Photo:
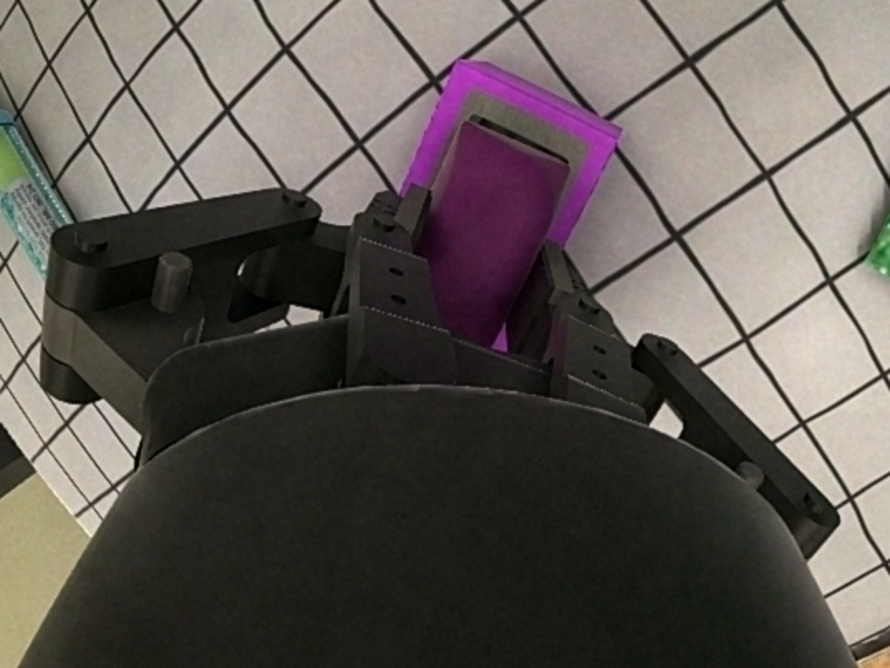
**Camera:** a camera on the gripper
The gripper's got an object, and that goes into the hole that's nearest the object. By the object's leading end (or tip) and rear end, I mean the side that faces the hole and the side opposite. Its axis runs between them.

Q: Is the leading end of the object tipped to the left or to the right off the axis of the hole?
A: Left

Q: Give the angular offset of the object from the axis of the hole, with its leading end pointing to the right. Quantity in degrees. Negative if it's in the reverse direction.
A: -16

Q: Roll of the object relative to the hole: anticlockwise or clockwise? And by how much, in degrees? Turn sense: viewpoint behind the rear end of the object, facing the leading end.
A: Anticlockwise, 1°

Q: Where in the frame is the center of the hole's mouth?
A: (477, 231)

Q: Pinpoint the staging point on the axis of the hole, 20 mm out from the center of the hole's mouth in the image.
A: (460, 247)

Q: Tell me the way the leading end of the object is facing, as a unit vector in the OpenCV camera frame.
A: [-0.09, -0.25, 0.96]

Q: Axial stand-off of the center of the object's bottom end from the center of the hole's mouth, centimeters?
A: 1.19 cm

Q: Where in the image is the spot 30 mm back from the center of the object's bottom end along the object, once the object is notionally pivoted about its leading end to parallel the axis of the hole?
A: (438, 267)

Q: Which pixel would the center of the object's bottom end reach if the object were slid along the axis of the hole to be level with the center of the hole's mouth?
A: (479, 228)

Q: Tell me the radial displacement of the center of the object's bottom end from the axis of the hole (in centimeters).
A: 0.09 cm
